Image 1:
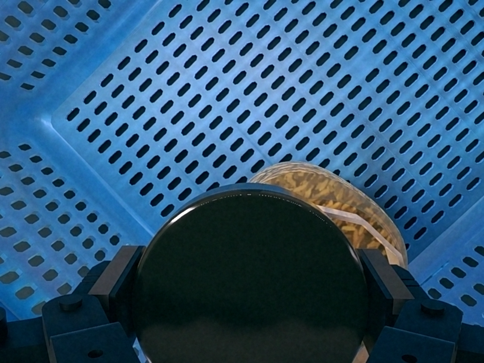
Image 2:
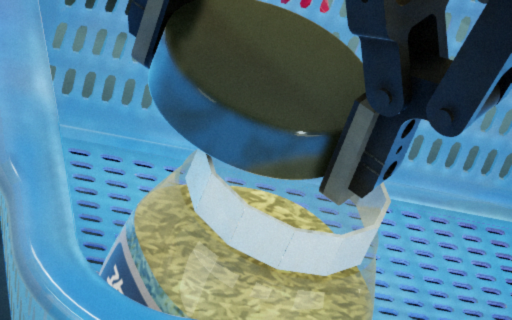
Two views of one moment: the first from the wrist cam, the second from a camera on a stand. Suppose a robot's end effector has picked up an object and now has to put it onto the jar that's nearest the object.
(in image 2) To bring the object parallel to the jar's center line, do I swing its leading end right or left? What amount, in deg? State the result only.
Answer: 0 degrees
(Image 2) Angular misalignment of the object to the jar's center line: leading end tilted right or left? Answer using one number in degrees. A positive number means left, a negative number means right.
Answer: 0
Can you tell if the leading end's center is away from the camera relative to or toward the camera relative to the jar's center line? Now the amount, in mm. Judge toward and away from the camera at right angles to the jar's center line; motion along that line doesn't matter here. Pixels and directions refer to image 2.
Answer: away, 13 mm
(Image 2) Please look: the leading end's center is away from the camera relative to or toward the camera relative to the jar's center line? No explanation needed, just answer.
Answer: away
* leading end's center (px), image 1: (249, 287)
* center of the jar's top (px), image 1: (321, 302)
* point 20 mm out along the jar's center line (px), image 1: (332, 326)
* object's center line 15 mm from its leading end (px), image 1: (249, 304)
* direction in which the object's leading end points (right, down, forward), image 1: [0.01, -0.11, 0.99]
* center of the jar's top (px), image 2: (297, 170)
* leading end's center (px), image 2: (252, 109)
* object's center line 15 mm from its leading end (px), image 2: (269, 68)
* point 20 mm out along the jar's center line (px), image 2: (322, 116)
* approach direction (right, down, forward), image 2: [-0.35, 0.77, 0.54]
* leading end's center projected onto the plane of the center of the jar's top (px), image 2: (247, 121)
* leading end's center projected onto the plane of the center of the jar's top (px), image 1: (249, 282)
